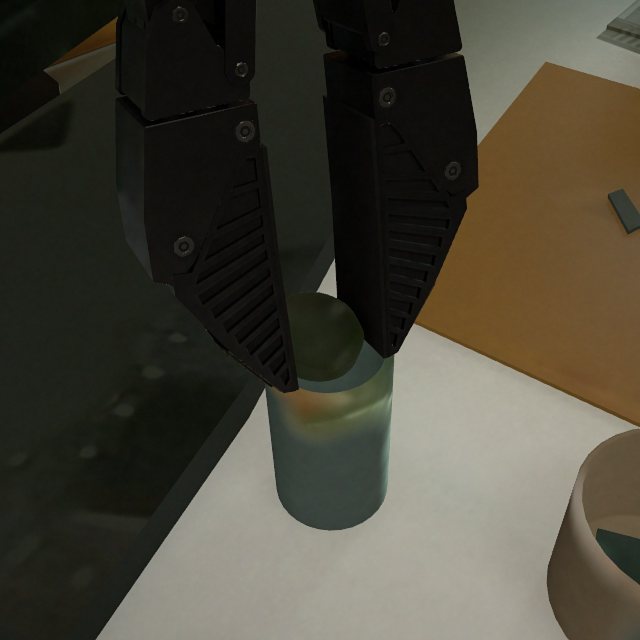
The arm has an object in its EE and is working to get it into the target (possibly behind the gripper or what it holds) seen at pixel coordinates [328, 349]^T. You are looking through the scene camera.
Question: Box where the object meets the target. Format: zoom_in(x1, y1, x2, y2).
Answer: zoom_in(230, 260, 490, 520)
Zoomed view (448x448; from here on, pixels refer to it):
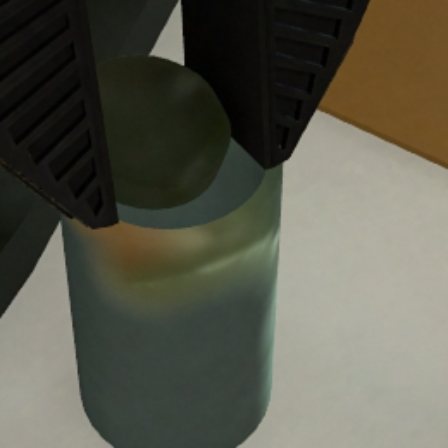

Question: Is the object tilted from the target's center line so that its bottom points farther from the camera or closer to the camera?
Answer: farther

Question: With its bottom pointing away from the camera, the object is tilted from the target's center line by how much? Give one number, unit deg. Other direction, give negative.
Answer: +9

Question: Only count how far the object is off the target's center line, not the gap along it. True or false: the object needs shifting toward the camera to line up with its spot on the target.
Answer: False

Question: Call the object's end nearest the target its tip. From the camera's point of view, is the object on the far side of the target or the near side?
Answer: The near side

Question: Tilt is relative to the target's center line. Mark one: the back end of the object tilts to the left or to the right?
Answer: right

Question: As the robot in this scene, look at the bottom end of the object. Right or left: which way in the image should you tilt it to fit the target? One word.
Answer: right

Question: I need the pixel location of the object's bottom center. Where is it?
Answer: (142, 142)

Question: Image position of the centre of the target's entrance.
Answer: (168, 153)

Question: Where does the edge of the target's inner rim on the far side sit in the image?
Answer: (165, 85)

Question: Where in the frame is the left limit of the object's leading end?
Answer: (62, 134)

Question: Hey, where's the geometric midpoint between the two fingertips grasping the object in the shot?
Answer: (154, 150)

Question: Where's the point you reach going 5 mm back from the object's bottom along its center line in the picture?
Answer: (149, 124)

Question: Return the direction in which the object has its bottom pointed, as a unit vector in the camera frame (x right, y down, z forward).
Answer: [-0.22, 0.60, 0.77]

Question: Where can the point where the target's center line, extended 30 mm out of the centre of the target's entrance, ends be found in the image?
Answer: (164, 16)

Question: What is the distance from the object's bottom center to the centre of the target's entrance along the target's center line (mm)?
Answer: 7.2

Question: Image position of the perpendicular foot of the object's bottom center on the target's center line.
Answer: (167, 123)

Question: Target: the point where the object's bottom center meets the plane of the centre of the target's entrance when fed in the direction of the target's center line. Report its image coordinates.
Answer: (143, 173)
